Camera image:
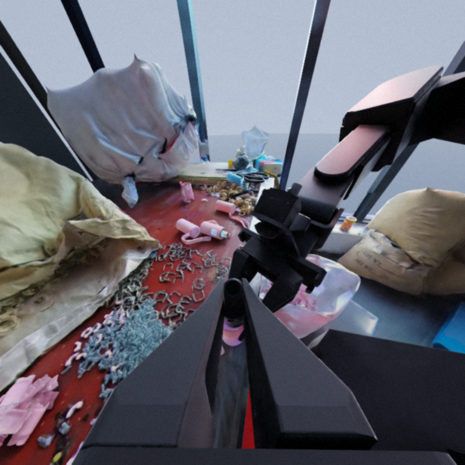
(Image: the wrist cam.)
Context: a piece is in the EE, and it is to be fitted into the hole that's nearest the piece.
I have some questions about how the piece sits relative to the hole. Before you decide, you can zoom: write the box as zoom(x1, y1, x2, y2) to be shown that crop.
zoom(190, 260, 290, 360)
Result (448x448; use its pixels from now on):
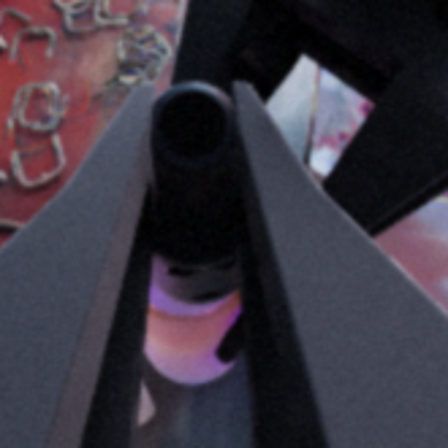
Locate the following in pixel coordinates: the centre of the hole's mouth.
(186, 240)
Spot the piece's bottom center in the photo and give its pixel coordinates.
(197, 229)
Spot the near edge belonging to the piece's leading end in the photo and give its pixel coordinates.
(202, 306)
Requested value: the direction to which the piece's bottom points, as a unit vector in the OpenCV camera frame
[0.02, 0.72, 0.70]
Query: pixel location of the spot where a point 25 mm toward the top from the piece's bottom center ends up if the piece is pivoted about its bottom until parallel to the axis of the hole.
(194, 178)
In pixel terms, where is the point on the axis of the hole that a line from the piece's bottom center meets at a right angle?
(185, 226)
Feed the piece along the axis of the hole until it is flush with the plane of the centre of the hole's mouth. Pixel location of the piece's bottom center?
(197, 243)
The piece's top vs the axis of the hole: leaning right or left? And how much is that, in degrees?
0°
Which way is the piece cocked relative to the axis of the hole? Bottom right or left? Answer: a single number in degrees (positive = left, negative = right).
0
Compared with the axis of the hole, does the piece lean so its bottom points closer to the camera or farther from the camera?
farther
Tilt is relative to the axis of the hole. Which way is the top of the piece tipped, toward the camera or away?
toward
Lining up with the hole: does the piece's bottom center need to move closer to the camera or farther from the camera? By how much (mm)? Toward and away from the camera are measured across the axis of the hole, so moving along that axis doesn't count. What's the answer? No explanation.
0.8 mm farther
